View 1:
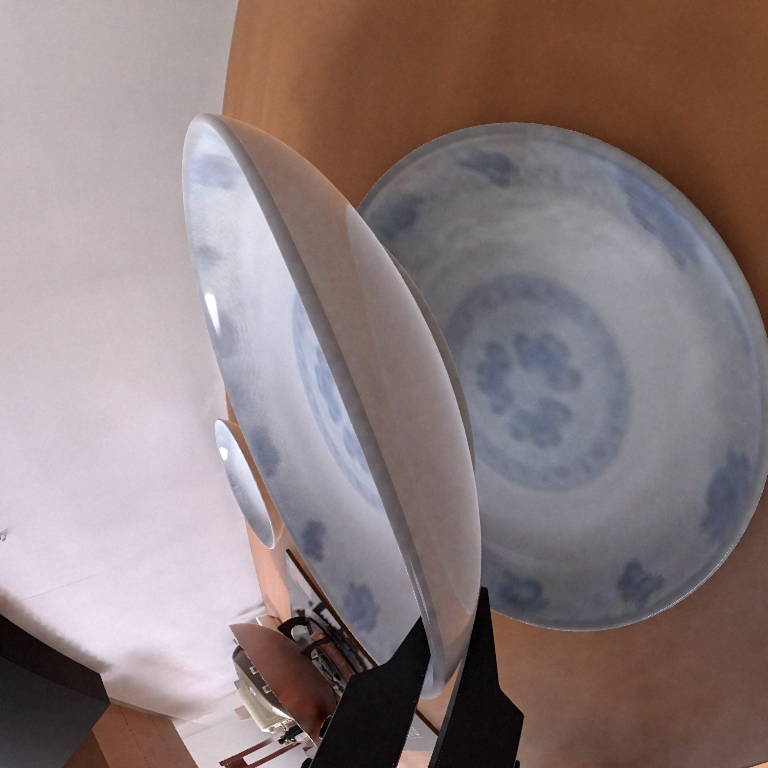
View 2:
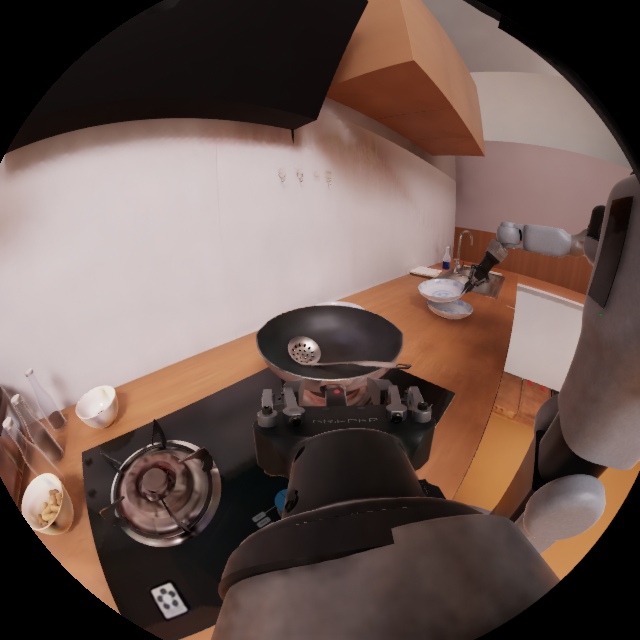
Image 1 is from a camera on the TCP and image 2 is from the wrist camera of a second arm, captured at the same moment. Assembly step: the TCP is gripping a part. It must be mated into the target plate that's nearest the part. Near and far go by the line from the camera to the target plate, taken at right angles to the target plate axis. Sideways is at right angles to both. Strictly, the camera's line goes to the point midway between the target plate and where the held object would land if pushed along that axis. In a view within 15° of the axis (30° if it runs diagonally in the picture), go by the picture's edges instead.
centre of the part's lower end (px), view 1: (358, 389)
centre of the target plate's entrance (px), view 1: (473, 417)
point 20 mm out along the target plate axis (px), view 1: (436, 436)
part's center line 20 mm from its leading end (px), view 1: (311, 408)
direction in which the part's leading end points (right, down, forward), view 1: [0.84, -0.34, 0.43]
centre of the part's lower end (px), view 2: (442, 296)
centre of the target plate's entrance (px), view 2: (449, 304)
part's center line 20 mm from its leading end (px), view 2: (442, 292)
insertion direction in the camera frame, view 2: [0.02, 0.91, 0.41]
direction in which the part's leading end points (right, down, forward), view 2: [0.20, 0.87, 0.44]
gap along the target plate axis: 24.3 mm
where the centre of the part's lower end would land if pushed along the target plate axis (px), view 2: (441, 302)
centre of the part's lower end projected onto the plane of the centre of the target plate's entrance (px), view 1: (404, 373)
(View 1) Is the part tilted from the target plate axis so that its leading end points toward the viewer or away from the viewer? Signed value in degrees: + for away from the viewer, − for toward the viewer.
-10
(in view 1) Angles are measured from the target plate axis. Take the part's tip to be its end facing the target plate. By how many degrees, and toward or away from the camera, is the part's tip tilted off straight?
10 degrees, toward the camera.
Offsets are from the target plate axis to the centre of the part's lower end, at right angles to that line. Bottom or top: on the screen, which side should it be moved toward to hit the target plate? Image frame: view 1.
bottom
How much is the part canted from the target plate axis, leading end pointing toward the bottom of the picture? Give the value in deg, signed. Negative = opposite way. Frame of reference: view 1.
-1
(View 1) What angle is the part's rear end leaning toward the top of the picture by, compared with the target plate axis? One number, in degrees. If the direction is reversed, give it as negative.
-1
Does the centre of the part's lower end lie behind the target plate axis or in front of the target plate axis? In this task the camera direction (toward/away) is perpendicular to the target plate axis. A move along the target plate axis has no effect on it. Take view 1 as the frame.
behind
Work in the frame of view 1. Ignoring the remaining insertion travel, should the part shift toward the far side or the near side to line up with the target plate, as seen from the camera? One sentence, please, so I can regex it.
It should shift toward the near side.
